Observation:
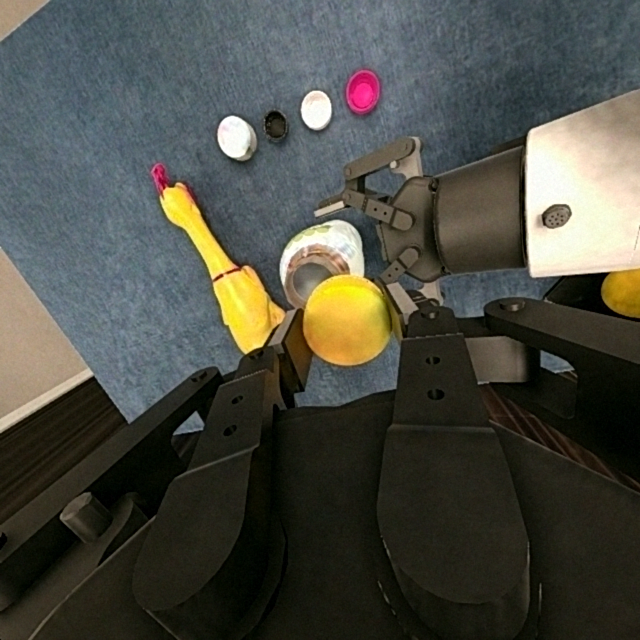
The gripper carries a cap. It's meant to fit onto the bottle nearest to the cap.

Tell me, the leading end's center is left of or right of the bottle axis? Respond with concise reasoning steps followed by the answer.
Leading end at (346, 313), bottle at (311, 288)
Gap along the axis ≈ 26.4 mm
Pushed straight on, it lands at (348, 297)
Its miss has a component of 38.2 px right
Scale that way ≈ 1.71 px/mm
Offset = 38.2 / 1.71 = 22.3 mm
=> right

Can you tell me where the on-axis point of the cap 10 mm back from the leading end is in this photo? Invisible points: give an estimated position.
(346, 322)

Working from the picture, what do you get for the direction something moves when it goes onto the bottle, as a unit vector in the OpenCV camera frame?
[0.15, -0.39, 0.91]
